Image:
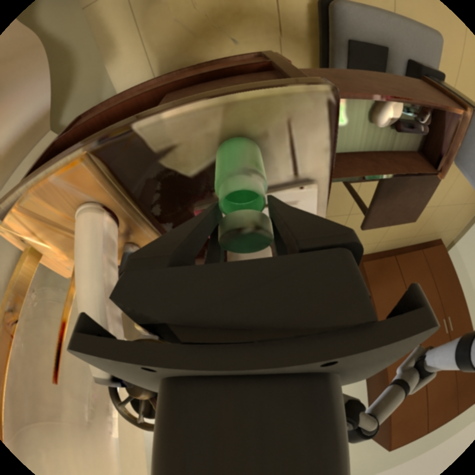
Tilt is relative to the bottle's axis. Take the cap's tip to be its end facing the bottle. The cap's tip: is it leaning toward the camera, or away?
toward

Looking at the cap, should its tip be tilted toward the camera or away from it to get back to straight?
away

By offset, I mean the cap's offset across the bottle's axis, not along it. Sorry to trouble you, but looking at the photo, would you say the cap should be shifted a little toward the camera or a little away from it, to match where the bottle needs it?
toward
